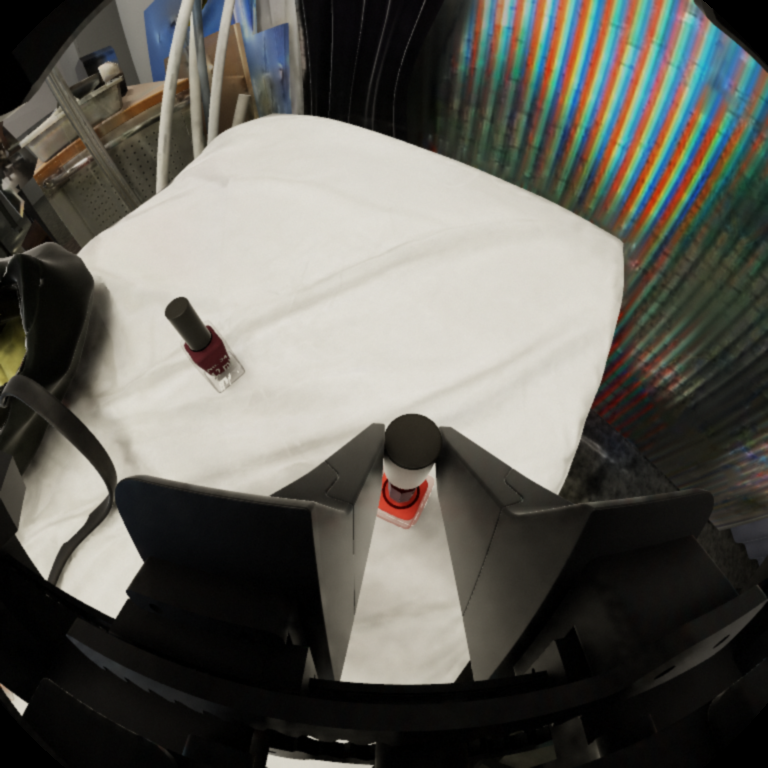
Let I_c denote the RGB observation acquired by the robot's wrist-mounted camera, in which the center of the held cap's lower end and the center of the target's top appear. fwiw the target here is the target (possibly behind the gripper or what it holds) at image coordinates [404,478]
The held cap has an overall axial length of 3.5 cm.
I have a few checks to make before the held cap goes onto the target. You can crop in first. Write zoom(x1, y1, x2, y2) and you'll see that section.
zoom(360, 400, 460, 500)
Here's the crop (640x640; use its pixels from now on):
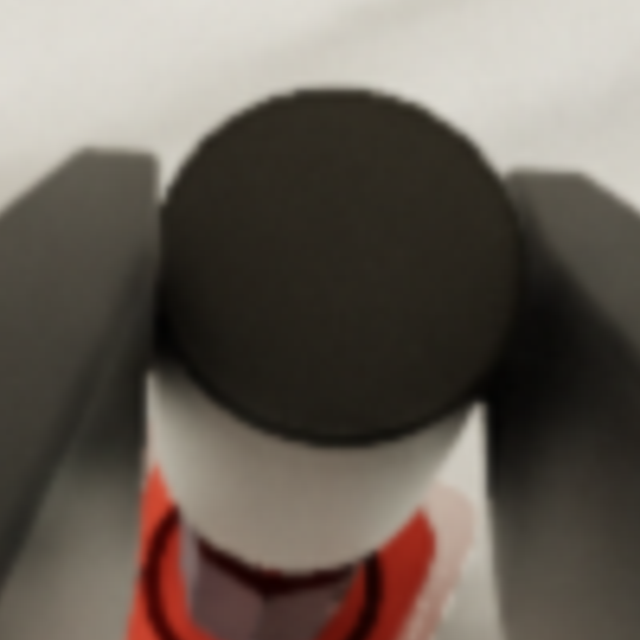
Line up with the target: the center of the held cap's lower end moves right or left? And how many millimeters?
0 mm
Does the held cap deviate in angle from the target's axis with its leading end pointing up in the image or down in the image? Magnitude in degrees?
0°
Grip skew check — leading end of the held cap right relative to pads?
yes
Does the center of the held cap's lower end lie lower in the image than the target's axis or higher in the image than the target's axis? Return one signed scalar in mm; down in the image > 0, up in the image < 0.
-2
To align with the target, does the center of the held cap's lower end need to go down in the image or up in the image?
down
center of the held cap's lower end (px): [298, 432]
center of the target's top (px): [284, 499]
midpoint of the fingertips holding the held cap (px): [292, 260]
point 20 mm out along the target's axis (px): [304, 426]
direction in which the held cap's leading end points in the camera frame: [0.01, 0.45, 0.89]
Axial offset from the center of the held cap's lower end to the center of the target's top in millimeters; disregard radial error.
Unclear from nearly end-on: probably 4 to 19 mm. A side view would settle it.
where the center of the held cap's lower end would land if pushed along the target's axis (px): [289, 464]
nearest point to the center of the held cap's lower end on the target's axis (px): [292, 470]
